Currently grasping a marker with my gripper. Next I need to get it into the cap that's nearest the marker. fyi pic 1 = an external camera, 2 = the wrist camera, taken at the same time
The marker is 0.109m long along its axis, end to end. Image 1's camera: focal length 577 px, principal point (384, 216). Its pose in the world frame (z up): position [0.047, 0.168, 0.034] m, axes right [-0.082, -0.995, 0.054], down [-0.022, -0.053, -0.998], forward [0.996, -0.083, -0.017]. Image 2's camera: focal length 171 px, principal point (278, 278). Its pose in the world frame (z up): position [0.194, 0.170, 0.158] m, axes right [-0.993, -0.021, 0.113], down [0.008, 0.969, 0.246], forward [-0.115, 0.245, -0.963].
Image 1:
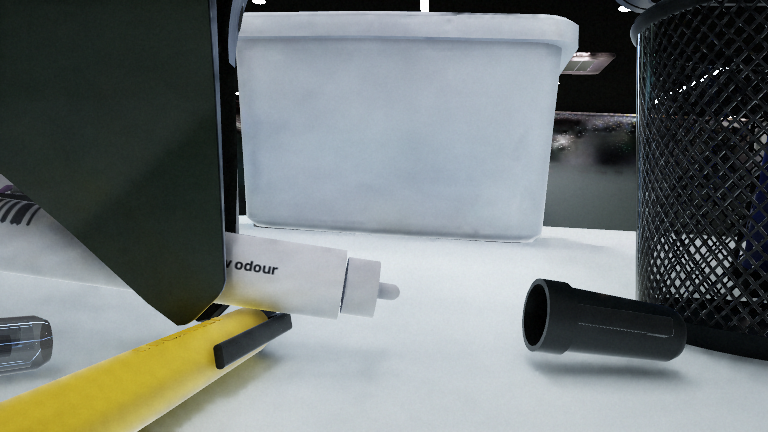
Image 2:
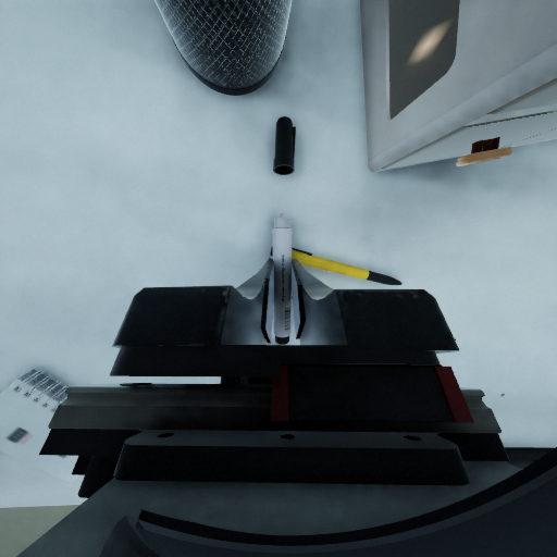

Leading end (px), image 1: (399, 293)
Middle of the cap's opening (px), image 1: (535, 314)
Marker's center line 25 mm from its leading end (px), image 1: (287, 276)
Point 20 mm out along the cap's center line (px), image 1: (449, 301)
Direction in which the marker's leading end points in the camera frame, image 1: [0.98, 0.16, 0.10]
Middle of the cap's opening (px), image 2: (283, 170)
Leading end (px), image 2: (282, 212)
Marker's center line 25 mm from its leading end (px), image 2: (282, 244)
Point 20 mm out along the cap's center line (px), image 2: (283, 197)
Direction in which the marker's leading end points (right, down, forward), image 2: [0.00, -0.99, -0.14]
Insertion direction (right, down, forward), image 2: [0.01, -0.99, -0.14]
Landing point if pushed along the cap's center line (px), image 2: (283, 170)
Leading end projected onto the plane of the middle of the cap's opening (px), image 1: (534, 313)
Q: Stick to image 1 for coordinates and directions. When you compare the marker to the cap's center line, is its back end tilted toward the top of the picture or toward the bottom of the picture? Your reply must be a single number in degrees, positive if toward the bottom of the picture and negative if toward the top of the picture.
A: 0
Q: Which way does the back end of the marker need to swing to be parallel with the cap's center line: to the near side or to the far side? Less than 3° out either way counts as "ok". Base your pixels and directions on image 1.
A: ok
